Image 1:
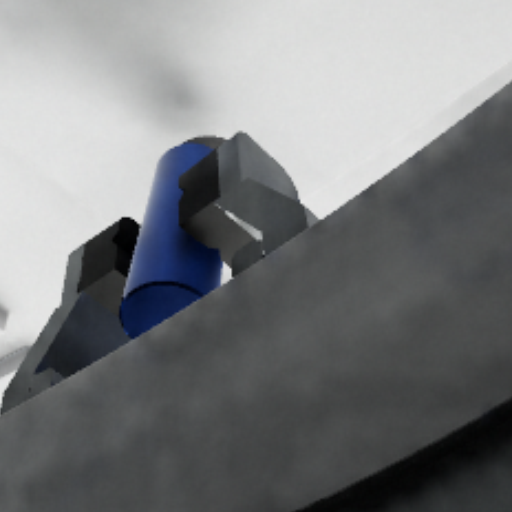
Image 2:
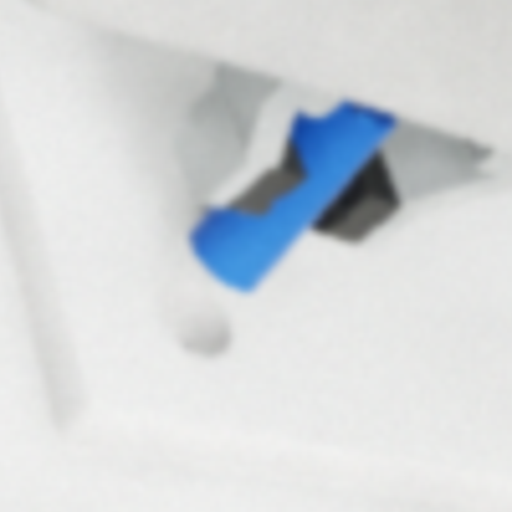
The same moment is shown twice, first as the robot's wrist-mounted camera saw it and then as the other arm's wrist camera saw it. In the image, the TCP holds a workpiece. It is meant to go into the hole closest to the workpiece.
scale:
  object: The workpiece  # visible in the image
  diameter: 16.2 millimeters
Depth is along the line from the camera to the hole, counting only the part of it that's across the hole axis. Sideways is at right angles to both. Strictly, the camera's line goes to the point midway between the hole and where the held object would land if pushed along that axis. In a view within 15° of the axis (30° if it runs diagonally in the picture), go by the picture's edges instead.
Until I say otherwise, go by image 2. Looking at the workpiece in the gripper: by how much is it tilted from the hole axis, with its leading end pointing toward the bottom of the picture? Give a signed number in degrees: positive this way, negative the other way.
7
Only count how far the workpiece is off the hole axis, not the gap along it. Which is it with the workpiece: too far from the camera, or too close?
Too far from the camera, 5.6 mm.
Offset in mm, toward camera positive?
-5.6 mm
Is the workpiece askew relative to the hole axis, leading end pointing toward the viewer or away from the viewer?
toward
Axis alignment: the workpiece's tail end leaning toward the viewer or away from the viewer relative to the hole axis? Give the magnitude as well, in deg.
away, 11 degrees
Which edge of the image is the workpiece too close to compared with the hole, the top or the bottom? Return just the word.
top
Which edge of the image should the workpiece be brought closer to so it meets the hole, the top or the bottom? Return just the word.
bottom
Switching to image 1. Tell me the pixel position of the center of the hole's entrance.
[207, 164]
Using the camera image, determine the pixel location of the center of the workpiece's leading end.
[192, 175]
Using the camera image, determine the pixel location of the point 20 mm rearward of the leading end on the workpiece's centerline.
[184, 226]
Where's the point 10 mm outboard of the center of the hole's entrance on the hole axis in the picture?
[208, 193]
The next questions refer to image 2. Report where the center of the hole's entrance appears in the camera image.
[195, 316]
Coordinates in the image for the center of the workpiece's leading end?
[223, 259]
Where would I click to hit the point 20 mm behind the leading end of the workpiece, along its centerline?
[278, 193]
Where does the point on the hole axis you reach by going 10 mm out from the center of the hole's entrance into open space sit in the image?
[223, 293]
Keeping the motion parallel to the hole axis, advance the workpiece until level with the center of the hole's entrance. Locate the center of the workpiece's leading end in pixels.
[194, 285]
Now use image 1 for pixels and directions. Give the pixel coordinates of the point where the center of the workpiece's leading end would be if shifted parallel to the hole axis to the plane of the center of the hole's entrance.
[193, 142]
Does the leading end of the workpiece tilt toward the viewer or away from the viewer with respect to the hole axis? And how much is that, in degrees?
away, 13 degrees
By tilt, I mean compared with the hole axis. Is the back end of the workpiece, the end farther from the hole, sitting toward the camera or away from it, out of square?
Toward the camera
